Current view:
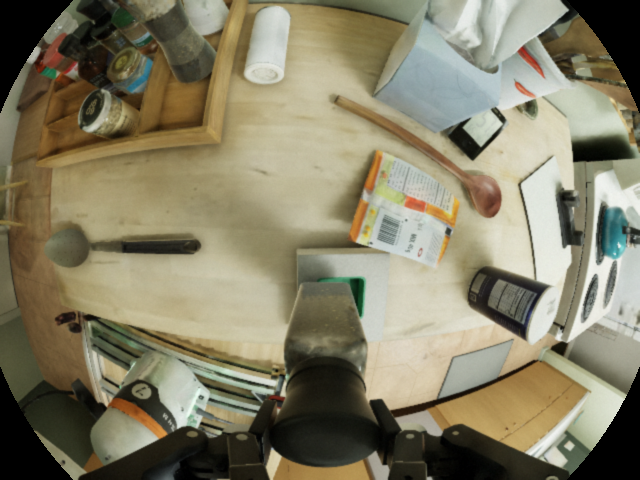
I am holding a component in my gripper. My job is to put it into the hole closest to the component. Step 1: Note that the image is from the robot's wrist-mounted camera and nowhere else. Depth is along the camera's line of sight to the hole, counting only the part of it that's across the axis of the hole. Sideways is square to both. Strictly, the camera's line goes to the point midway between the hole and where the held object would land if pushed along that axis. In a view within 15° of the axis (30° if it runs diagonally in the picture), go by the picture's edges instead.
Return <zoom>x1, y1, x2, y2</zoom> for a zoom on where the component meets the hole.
<zoom>250, 240, 480, 470</zoom>
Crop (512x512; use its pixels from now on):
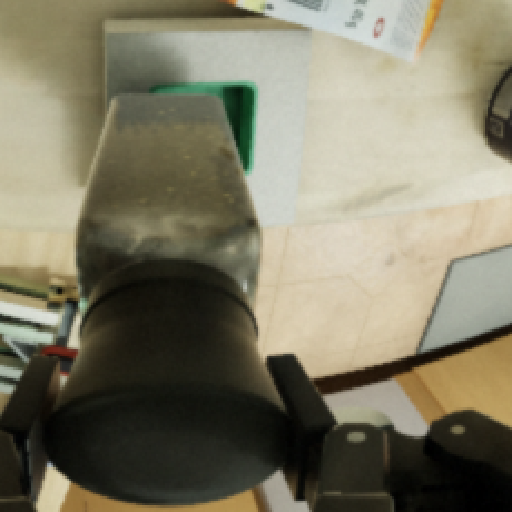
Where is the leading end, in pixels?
(166,141)
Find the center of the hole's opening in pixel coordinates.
(202,133)
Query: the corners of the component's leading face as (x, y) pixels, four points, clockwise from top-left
(112,92), (222,93), (217,186), (114,185)
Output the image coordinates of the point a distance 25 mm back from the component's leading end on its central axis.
(166,164)
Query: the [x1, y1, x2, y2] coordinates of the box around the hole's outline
[151, 84, 254, 180]
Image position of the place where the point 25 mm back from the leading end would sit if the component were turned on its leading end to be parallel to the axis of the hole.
(174,163)
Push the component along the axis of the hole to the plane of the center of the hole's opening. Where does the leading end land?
(162,129)
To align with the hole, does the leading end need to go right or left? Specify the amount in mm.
18.3 mm right
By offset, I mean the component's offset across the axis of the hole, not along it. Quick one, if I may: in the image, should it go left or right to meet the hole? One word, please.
right
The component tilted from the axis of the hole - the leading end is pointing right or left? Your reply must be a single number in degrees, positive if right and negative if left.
8
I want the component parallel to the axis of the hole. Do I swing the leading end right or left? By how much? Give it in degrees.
8° left
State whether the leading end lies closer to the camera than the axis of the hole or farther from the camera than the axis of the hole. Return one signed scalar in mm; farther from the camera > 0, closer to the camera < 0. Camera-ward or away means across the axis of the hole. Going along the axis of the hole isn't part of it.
-11.9
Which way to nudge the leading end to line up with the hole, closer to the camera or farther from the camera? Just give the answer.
farther
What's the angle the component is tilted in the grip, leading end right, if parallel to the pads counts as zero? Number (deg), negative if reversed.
1
